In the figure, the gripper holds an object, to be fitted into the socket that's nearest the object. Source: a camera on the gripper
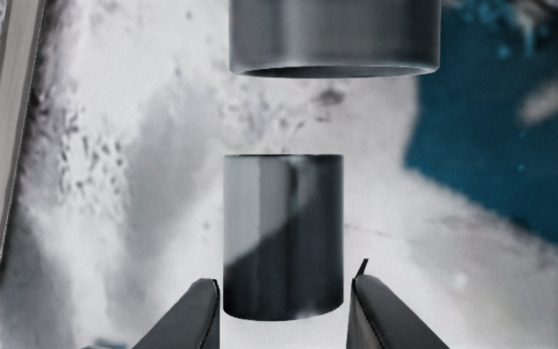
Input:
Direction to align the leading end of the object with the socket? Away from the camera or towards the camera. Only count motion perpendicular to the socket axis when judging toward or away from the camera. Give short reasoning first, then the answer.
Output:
Leading end at [283, 152], socket at [332, 72]
Gap along the axis ≈ 11.7 mm
Pushed straight in, it lands at [283, 77]
Its miss has a component of 4.9 px away from the camera
Scale that way ≈ 0.41 px/mm
Offset = 4.9 / 0.41 = 12.0 mm
Final answer: Towards
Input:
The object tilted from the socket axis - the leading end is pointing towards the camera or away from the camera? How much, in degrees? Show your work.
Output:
If it were straight, the object would be seen about 94° from end-on
It's seen about 88° from end-on
Its rear end leans 94 - 88 = 6° towards the camera, so its leading end points away from the camera
Final answer: Away, 6°
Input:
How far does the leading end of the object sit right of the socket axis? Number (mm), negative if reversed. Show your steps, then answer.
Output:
Leading end at [283, 152], socket at [332, 72]
Gap along the axis ≈ 11.7 mm
Pushed straight in, it lands at [283, 77]
Its miss has a component of 48.9 px left
Scale that way ≈ 6.89 px/mm
Offset = 48.9 / 6.89 = 7.1 mm
Final answer: -7.1
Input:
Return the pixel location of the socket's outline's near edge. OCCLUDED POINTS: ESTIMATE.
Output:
[337, 65]
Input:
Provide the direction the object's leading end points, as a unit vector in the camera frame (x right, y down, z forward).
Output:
[0.00, -1.00, -0.01]
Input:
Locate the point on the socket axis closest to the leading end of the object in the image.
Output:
[331, 159]
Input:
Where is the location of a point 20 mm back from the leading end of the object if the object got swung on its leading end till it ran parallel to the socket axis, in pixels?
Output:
[283, 276]
